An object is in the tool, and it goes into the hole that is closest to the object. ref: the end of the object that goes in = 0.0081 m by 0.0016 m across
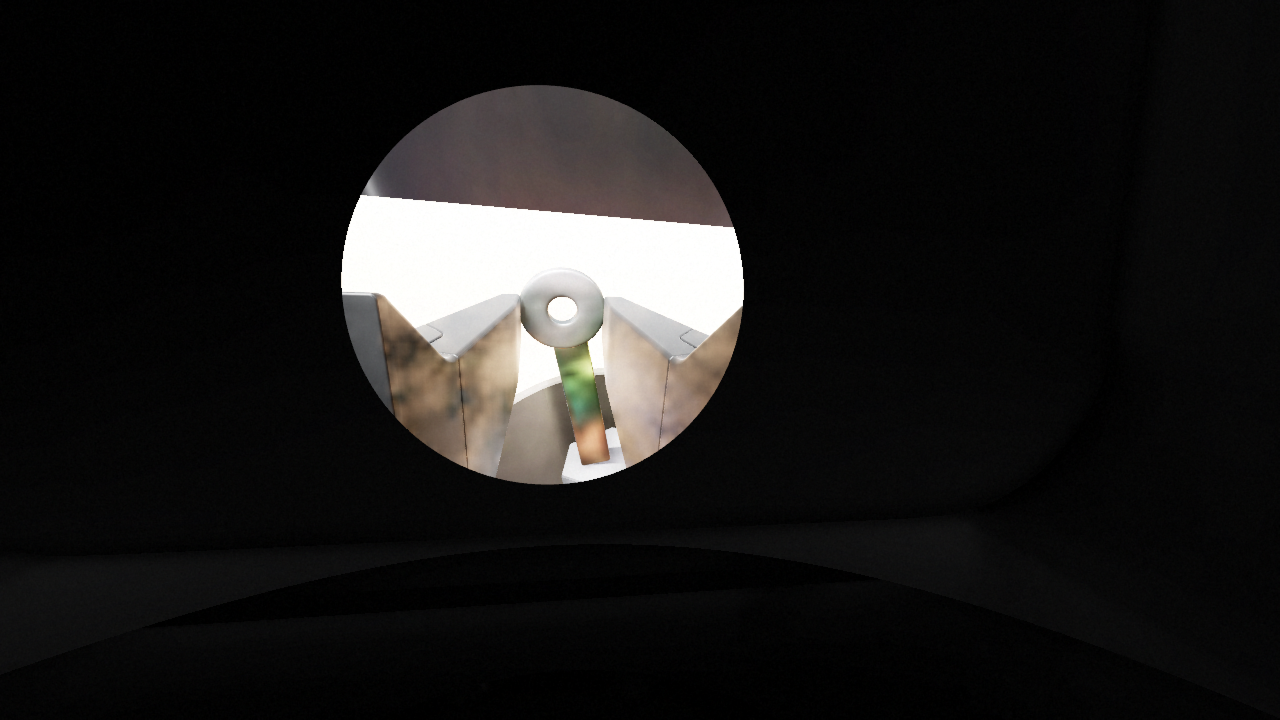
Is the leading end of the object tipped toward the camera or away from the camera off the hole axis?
away
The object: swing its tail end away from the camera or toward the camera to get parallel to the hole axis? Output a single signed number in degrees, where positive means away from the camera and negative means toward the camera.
3.0
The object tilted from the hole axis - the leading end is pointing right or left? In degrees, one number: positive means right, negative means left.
1.0
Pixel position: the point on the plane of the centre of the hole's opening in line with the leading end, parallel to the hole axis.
(596, 464)
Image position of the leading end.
(596, 462)
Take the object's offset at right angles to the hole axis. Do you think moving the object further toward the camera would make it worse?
Yes
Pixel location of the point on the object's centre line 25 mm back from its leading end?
(579, 385)
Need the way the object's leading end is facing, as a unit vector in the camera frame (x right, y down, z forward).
[0.13, 0.86, 0.49]
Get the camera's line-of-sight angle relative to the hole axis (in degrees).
53.7
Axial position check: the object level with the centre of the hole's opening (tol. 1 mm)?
yes
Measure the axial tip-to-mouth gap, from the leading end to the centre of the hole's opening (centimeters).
0.0
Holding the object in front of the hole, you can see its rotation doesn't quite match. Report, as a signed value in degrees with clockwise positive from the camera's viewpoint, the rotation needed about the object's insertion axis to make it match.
+10.4 degrees
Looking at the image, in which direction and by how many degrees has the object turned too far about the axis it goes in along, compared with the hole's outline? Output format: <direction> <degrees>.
counterclockwise 10.4
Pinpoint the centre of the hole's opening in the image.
(608, 455)
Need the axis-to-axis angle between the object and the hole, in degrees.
3.1
